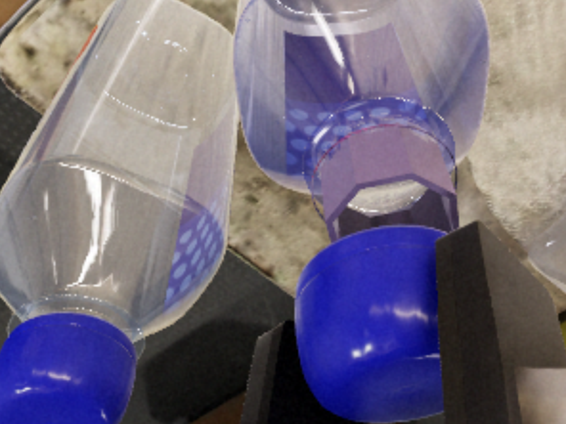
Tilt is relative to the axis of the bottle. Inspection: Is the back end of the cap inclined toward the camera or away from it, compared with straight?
The back end is inclined 11° away from the camera.
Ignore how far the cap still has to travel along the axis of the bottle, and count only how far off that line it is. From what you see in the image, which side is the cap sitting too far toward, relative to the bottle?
The left
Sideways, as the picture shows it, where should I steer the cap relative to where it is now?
Further right
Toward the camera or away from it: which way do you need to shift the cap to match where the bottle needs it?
Away
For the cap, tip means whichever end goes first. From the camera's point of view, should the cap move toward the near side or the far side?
Toward the far side.
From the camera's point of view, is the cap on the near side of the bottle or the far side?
The near side.
